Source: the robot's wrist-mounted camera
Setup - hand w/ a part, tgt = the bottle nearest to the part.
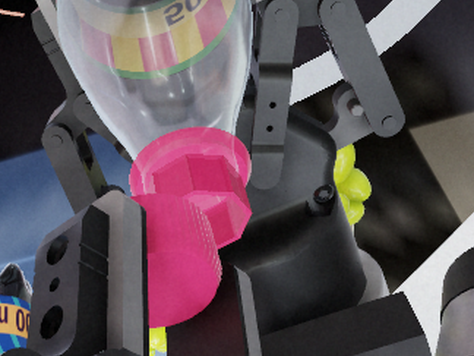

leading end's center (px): [147, 240]
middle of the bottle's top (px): [201, 224]
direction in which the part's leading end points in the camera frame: [-0.11, -0.76, 0.64]
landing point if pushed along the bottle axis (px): [145, 227]
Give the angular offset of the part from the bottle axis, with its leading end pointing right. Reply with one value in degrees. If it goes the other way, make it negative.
-1
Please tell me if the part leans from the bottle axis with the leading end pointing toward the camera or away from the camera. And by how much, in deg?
away, 4 degrees
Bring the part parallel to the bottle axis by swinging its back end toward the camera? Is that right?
no
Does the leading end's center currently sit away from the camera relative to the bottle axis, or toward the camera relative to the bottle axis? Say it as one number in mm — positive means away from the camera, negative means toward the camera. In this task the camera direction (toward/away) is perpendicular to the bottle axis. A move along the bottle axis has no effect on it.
-4
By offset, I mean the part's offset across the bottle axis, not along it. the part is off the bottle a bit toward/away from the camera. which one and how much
toward, 4 mm
